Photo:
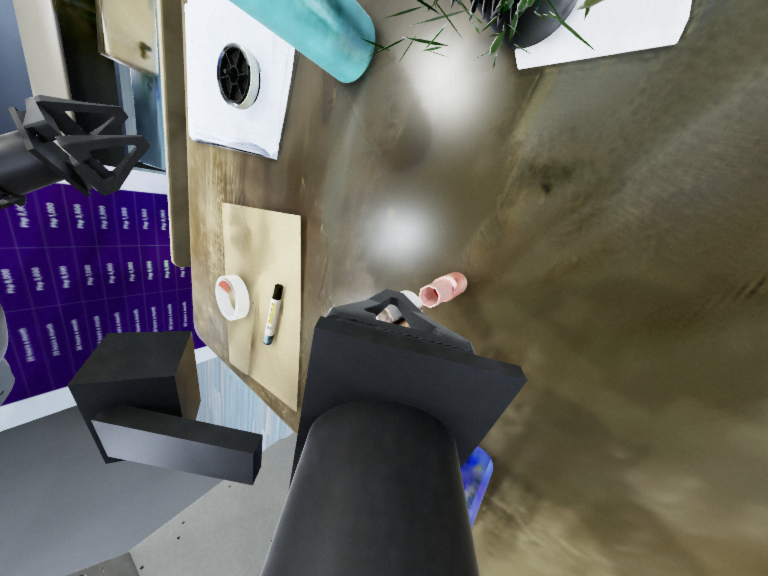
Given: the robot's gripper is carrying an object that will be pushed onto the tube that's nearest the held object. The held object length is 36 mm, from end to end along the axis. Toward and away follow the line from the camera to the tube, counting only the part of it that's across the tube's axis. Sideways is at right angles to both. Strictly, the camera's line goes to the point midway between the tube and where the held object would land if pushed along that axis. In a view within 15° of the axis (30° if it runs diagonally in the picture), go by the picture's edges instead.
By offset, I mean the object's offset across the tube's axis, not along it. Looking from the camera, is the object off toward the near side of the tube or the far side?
Far side

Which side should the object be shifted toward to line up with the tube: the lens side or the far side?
the lens side
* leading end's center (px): (408, 306)

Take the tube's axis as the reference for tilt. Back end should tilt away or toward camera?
toward

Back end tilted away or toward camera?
away
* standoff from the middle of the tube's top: 35.8 mm
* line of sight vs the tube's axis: 26°
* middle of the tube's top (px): (429, 296)
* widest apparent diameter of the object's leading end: 34 px
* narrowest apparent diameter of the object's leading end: 26 px
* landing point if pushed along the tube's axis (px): (427, 297)
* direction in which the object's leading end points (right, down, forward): [0.65, -0.22, 0.73]
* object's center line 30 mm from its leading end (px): (383, 318)
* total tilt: 9°
